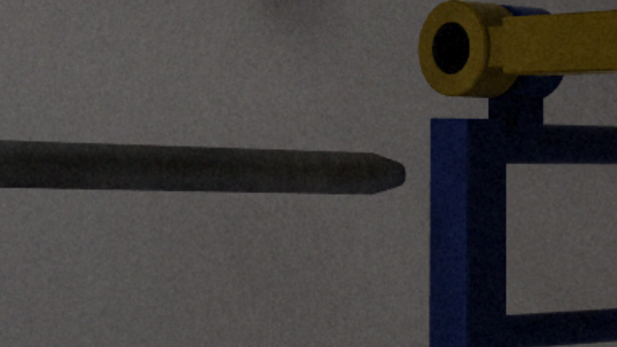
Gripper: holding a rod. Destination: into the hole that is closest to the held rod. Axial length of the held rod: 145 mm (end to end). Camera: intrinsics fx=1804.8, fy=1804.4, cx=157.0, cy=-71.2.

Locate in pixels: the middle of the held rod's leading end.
[398, 174]
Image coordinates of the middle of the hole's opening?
[450, 48]
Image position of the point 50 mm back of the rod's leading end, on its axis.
[92, 166]
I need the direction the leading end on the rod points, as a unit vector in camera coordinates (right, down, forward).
[0.86, 0.09, 0.50]
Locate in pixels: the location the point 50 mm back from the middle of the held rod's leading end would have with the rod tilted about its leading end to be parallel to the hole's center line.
[110, 173]
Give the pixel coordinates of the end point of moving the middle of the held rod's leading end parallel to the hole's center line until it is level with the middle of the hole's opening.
[429, 174]
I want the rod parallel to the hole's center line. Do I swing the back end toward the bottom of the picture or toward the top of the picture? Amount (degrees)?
Down, 0.9°
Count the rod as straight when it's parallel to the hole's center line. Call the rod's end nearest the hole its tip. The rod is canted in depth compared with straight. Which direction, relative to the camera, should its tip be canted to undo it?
Away from the camera
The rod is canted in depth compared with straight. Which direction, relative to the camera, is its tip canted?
Toward the camera
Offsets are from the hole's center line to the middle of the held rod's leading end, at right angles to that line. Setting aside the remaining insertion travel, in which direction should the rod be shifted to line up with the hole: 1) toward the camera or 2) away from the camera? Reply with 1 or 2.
1
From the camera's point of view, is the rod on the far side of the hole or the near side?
The far side
